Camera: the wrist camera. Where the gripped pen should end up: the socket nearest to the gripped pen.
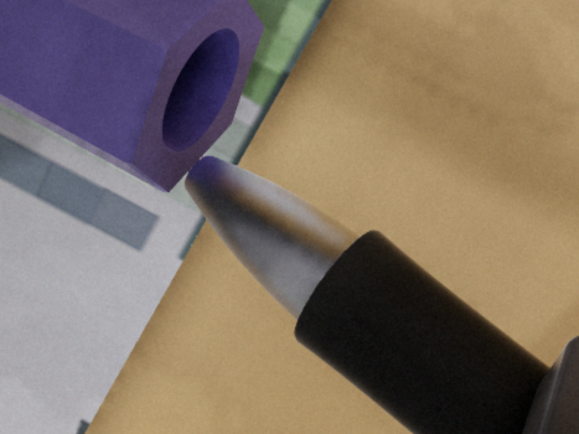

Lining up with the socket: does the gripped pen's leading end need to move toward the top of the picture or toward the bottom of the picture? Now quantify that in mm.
Up, 6.9 mm
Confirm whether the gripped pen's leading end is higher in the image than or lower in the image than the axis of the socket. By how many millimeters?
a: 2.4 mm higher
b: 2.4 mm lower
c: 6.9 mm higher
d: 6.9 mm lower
d
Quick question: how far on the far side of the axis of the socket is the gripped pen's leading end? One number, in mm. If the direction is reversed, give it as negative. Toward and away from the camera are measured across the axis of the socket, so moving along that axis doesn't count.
-0.3
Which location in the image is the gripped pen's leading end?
[196, 170]
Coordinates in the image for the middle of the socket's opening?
[202, 90]
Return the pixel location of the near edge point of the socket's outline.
[178, 75]
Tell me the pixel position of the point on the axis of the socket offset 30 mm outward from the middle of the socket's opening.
[487, 233]
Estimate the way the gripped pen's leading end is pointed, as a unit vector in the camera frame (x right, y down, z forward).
[-0.75, -0.52, 0.40]
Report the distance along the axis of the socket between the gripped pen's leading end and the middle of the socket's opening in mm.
3.3 mm
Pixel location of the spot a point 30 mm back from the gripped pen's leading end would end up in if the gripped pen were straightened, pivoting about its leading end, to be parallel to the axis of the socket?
[488, 326]
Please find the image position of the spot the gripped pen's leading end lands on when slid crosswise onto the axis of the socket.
[231, 105]
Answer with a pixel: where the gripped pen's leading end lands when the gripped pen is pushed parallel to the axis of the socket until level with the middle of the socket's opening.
[167, 154]
